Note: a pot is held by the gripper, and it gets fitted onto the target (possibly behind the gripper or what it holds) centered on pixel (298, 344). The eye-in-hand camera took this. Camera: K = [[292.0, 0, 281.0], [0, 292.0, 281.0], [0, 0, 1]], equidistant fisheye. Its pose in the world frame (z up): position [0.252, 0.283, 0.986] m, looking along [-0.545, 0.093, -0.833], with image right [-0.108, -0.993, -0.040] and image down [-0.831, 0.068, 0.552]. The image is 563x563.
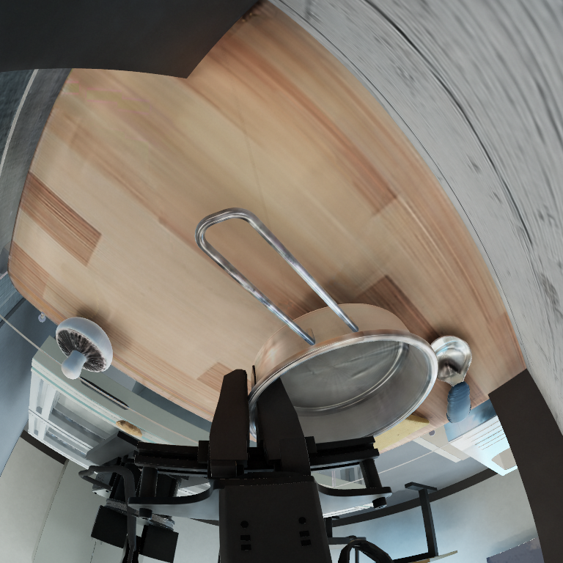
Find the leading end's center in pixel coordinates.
[332, 365]
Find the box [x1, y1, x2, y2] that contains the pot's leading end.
[252, 301, 403, 409]
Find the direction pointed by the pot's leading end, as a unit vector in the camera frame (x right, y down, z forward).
[-0.14, -0.53, 0.84]
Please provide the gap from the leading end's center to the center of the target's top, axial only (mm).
22.3 mm
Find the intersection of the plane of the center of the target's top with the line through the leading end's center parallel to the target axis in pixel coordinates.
[329, 337]
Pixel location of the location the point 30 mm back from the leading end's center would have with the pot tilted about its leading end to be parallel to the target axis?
[337, 412]
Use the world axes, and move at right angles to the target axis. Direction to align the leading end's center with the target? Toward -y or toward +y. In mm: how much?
+y, 18.3 mm
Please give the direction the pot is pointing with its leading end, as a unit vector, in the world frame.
[0.00, 0.18, -0.98]
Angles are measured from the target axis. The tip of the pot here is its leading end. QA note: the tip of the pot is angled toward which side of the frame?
Left
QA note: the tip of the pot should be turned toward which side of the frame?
Right
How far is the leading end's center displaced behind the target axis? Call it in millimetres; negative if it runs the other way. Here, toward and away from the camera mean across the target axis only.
-4.2
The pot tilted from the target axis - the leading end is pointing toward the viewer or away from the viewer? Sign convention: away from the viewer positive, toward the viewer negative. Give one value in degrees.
0
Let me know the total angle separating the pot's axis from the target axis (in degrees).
10°
